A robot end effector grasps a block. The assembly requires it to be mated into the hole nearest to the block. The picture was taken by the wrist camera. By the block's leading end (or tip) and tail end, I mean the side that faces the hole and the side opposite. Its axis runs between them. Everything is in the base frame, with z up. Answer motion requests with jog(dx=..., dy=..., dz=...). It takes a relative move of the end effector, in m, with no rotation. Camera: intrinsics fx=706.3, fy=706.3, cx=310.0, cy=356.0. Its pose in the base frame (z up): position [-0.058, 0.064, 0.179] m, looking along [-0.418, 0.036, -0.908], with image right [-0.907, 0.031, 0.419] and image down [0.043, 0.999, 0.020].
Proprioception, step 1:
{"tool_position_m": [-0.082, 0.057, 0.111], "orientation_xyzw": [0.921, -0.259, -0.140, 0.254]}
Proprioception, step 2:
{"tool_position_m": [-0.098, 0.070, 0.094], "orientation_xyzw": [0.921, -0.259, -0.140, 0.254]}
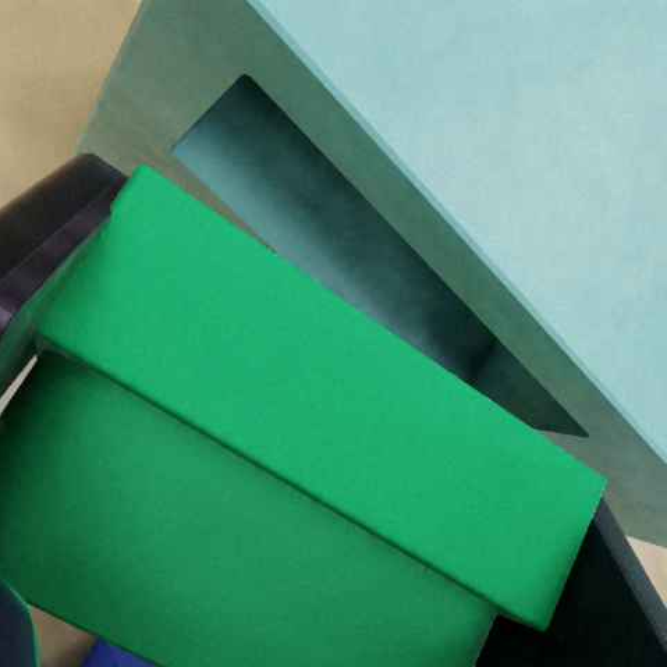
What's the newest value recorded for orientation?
[0.921, -0.259, -0.140, 0.254]
